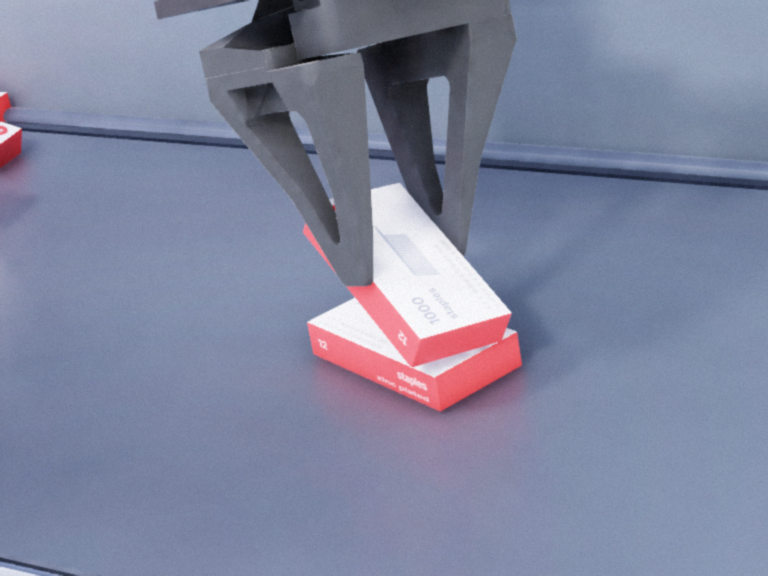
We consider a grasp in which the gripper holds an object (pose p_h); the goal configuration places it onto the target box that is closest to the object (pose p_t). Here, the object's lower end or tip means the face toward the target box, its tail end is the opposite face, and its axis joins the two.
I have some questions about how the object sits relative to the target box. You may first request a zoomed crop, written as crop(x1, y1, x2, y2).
crop(180, 70, 610, 500)
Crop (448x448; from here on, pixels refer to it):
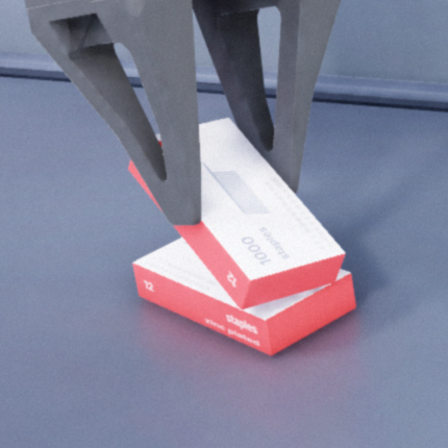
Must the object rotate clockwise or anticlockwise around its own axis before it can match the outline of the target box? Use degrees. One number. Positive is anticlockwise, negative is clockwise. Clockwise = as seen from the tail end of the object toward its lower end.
6
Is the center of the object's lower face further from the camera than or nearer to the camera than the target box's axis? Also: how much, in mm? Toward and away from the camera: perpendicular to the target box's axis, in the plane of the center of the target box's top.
Nearer, 4.4 mm
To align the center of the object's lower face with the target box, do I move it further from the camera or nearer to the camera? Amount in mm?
Further, 4.4 mm
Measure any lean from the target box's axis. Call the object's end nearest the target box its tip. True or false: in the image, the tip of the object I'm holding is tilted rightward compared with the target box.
False
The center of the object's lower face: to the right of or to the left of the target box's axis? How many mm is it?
Left, 0.6 mm
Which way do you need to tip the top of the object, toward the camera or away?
away
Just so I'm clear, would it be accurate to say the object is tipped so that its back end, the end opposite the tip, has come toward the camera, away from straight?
Yes
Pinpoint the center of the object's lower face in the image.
(230, 225)
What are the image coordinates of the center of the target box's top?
(239, 266)
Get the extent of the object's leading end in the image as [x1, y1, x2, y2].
[127, 146, 335, 311]
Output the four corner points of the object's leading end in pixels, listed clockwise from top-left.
(127, 169), (220, 146), (335, 283), (240, 311)
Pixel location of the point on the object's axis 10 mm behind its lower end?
(237, 201)
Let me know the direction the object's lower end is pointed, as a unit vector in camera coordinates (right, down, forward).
[-0.22, 0.73, 0.65]
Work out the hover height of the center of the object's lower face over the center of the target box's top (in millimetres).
17.2 mm
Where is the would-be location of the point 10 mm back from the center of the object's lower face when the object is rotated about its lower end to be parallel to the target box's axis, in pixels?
(225, 196)
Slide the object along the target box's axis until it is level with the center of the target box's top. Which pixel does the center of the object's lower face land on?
(238, 273)
